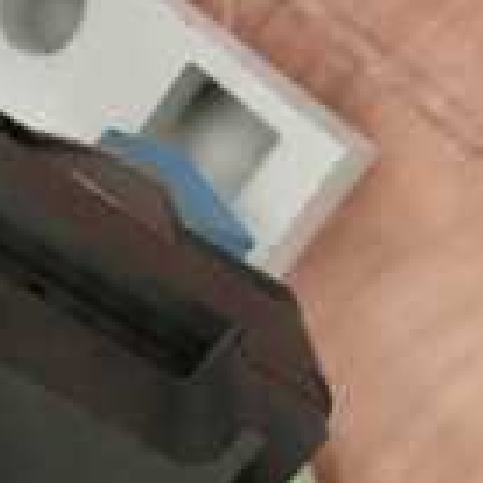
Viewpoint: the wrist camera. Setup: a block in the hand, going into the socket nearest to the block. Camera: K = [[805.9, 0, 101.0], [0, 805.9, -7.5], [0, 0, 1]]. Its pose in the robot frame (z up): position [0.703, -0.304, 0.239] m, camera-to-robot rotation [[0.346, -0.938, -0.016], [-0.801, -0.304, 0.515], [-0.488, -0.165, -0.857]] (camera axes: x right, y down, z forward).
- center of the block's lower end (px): (178, 238)
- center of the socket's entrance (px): (199, 144)
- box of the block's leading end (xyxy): [107, 147, 260, 337]
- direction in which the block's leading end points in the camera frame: [0.62, 0.31, 0.72]
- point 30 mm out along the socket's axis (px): (149, 143)
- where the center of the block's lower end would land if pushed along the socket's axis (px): (199, 234)
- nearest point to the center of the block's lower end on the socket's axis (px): (179, 143)
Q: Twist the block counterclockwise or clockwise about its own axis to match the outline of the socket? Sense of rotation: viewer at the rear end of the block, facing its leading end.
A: counterclockwise
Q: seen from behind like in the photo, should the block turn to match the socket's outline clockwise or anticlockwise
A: anticlockwise
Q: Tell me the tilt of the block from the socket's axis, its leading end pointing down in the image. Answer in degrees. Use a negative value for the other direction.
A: 10.8
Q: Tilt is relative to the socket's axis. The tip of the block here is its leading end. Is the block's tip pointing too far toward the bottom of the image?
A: Yes
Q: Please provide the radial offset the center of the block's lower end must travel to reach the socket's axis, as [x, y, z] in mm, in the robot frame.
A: [20.9, 8.2, 0.0]
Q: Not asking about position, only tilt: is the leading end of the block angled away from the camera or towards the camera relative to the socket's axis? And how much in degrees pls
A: towards, 8.5°
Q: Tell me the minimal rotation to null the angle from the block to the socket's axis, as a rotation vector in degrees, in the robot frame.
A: [13, -5, 0]
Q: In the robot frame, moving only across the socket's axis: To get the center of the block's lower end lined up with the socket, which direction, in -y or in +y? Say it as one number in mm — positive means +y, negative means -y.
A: 8
